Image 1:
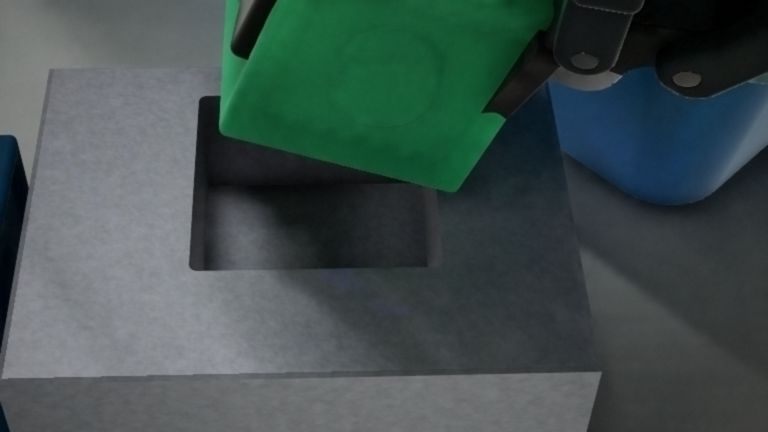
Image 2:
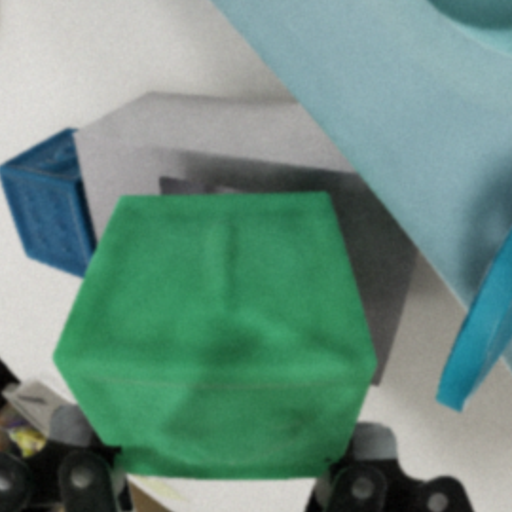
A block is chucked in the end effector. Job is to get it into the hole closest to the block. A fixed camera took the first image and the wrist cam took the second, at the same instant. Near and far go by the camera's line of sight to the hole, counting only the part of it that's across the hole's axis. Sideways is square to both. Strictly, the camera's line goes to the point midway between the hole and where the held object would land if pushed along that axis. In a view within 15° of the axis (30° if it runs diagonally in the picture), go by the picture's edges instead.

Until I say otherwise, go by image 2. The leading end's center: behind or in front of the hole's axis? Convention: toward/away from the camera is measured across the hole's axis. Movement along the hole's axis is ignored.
In front

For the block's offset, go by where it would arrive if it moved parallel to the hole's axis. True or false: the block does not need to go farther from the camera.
False

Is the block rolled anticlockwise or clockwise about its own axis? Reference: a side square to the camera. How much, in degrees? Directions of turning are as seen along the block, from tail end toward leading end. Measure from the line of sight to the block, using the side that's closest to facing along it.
Anticlockwise, 5°
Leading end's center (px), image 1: [338, 78]
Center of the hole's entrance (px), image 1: [315, 176]
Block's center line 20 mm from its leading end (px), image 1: [371, 16]
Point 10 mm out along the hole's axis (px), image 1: [314, 146]
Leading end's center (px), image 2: [228, 270]
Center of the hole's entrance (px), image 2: [237, 257]
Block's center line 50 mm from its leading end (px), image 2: [219, 427]
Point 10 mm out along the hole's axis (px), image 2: [225, 275]
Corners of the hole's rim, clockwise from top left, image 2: [158, 175], [322, 203], [310, 329], [176, 294]
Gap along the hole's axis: 19.5 mm
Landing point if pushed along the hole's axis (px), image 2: [251, 233]
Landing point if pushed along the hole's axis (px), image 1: [337, 139]

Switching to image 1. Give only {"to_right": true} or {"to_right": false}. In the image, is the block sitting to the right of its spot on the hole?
{"to_right": true}

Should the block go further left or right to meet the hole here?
left

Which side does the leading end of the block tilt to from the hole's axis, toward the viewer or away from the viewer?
Away
